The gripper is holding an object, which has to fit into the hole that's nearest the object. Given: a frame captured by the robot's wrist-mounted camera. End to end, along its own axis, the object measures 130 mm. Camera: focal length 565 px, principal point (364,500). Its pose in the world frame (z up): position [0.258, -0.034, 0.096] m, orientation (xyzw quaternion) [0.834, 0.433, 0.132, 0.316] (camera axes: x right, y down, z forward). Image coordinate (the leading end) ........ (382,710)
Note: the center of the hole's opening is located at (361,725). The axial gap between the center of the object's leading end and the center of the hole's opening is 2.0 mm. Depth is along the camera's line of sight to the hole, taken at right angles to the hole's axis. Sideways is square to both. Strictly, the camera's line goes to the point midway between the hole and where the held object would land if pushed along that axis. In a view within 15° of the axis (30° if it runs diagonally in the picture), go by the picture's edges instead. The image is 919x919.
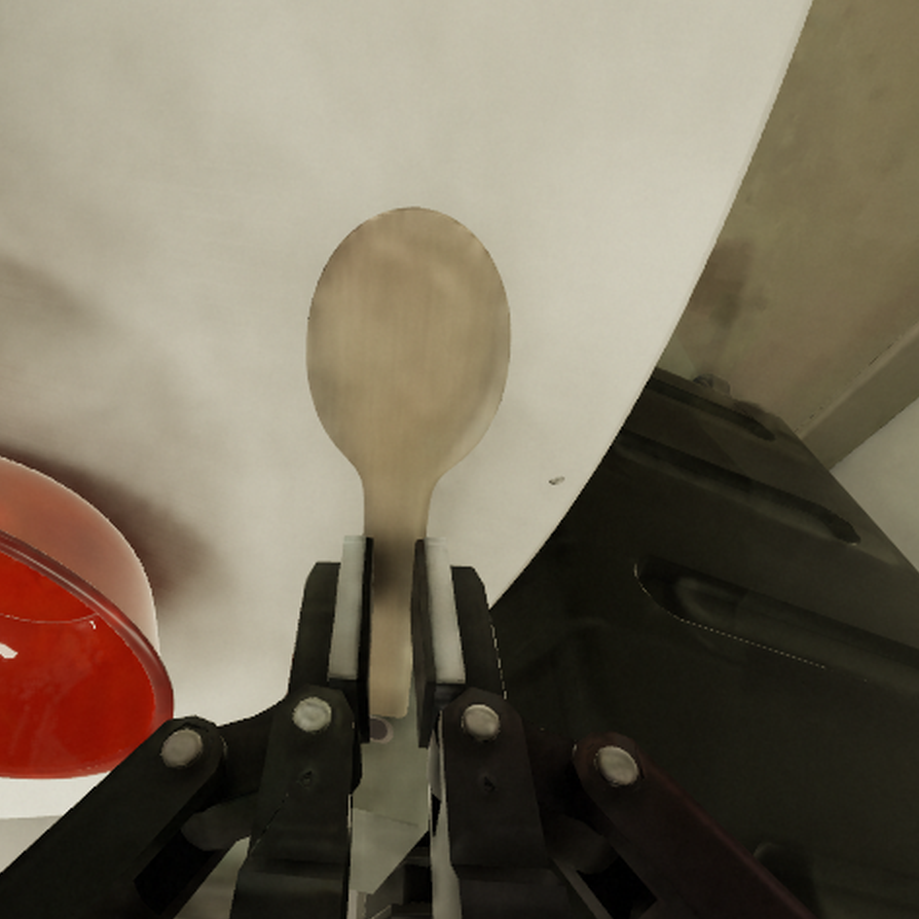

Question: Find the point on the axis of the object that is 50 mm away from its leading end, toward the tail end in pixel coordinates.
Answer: (389,592)
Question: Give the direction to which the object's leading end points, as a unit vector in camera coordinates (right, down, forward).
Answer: [-0.01, 0.77, 0.63]
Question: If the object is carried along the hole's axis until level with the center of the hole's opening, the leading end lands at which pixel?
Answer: (380,713)
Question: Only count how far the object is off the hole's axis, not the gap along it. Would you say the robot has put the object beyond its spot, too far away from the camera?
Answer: Yes
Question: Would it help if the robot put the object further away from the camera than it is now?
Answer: No
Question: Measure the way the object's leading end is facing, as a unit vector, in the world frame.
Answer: [0.80, -0.60, 0.01]
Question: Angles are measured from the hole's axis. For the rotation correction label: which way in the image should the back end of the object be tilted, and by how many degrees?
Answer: Right, 13°
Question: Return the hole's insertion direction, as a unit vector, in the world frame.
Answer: [0.64, -0.77, 0.00]
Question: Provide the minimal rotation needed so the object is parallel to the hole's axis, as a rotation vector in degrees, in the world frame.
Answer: [1, 0, -13]
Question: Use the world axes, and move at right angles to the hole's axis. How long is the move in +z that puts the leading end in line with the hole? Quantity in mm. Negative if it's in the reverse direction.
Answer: +4.4
